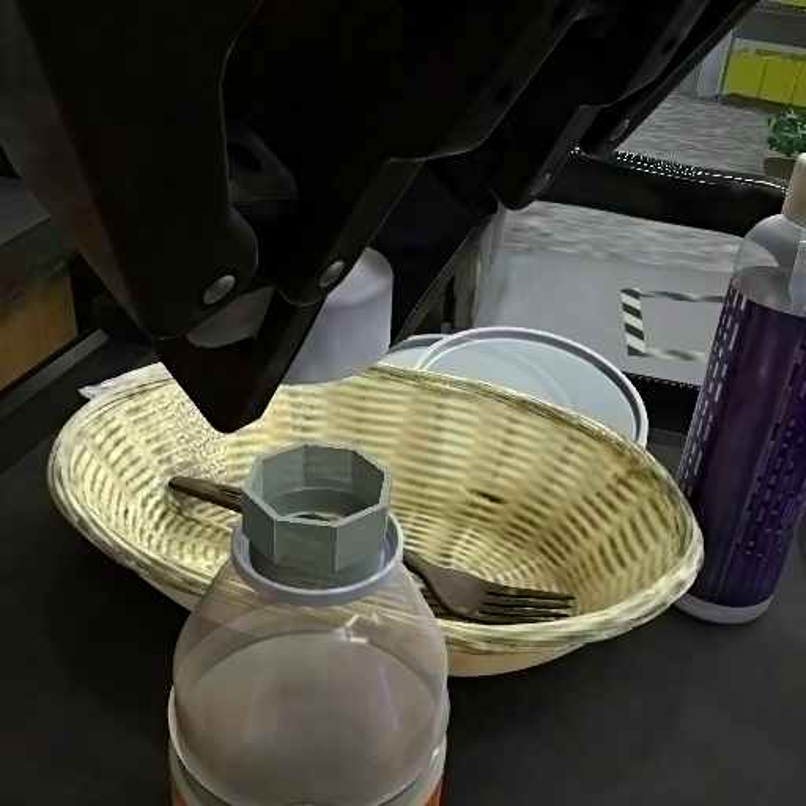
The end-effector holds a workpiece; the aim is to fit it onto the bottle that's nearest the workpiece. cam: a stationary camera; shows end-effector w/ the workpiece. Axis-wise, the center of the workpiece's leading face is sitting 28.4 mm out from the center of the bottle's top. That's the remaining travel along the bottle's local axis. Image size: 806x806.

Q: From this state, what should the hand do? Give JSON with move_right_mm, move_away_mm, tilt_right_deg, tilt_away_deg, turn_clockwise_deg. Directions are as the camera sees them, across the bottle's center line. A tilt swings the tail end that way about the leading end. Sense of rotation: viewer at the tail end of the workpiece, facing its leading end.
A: {"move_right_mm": 5.1, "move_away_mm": -2.6, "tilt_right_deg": 0, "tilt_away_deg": 0, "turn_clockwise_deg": 0}
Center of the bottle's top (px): (318, 480)
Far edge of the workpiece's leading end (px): (293, 297)
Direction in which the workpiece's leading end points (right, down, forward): [-0.06, 0.86, 0.51]
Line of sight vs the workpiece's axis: 63.6 degrees
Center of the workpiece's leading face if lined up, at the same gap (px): (321, 344)
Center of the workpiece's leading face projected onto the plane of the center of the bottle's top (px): (291, 472)
